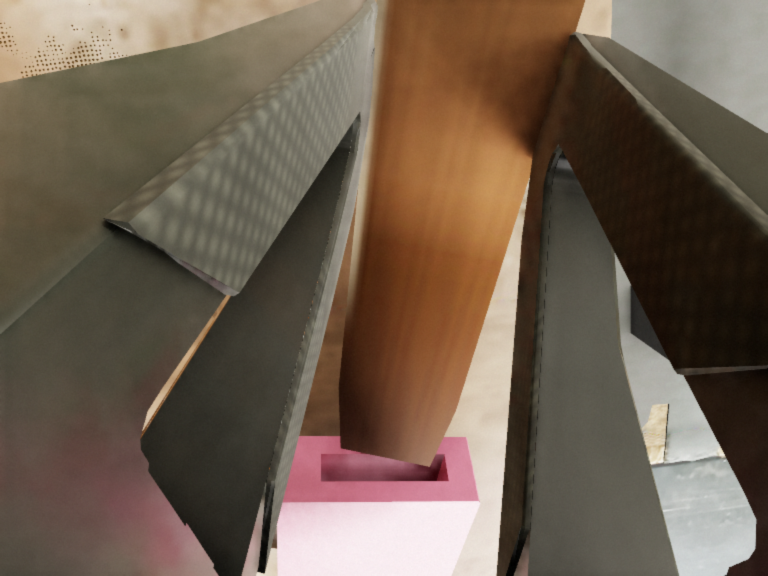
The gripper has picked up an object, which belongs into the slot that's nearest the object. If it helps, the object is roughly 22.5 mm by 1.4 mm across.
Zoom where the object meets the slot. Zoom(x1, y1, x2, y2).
zoom(250, 100, 670, 520)
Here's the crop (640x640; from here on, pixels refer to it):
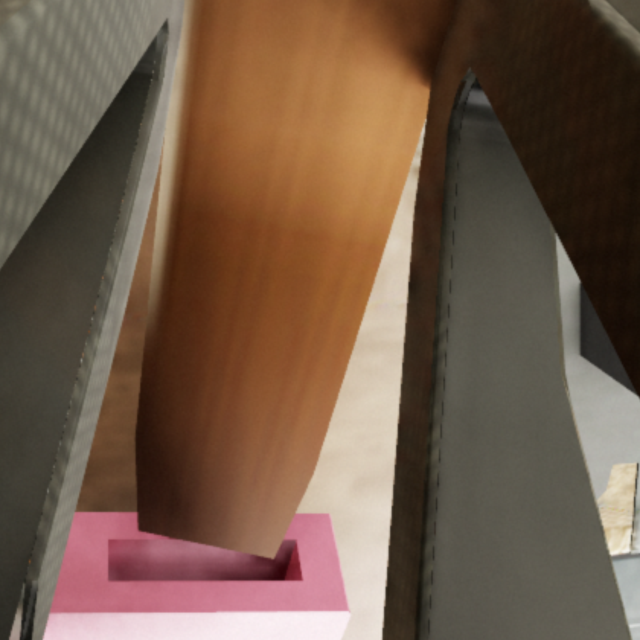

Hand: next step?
Roll the object 13° anticlockwise, as seen from its tail end. Then guide it straight in.
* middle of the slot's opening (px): x=205, y=560
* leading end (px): x=206, y=540
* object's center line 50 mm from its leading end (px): x=261, y=271
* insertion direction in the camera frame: [-0.11, 0.75, 0.65]
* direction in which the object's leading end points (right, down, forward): [-0.11, 0.73, 0.67]
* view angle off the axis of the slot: 33°
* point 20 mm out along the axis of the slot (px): x=221, y=474
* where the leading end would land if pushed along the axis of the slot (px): x=201, y=569
